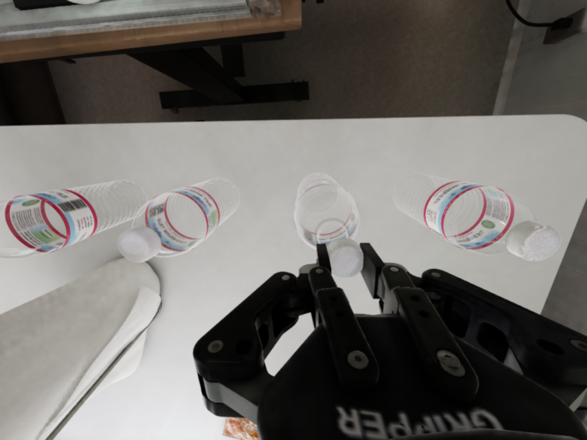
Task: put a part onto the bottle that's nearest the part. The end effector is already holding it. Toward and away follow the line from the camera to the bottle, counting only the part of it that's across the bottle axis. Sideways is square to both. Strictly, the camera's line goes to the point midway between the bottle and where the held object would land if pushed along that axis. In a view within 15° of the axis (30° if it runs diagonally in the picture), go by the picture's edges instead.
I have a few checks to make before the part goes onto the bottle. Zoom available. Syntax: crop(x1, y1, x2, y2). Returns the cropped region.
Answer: crop(290, 200, 390, 300)
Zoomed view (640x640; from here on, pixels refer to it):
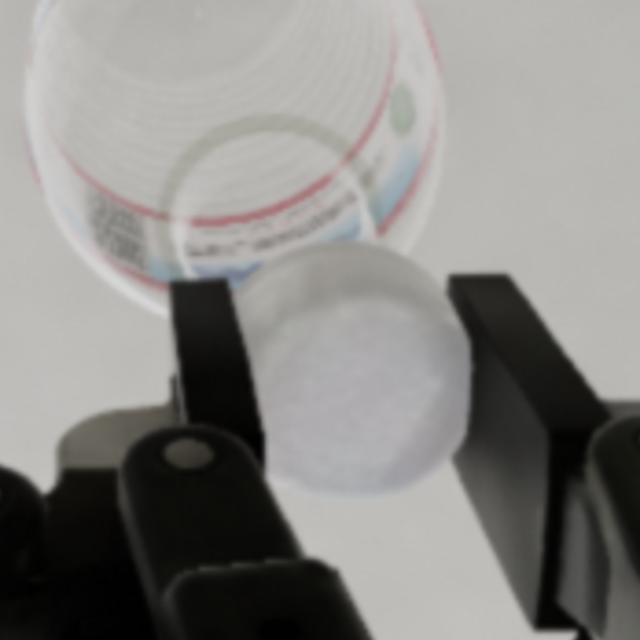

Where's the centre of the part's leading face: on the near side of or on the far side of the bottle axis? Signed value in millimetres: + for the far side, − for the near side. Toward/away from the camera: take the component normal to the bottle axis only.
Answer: +13.0

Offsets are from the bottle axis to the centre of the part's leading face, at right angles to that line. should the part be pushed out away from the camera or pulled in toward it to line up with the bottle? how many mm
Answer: pulled in toward the camera, 13.0 mm

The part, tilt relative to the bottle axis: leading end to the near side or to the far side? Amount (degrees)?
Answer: 2° to the far side

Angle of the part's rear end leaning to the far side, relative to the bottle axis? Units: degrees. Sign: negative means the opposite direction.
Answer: -2

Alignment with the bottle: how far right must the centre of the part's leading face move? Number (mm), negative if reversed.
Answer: -2.3

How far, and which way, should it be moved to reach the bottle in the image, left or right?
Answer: 2.3 mm left
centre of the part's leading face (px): (336, 351)
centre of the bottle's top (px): (280, 256)
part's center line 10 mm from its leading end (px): (350, 390)
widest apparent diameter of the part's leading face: 247 px
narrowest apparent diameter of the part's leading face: 219 px
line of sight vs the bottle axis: 24°
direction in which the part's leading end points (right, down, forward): [0.06, -0.28, 0.96]
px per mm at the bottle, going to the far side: 7.9
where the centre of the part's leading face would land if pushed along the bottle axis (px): (333, 344)
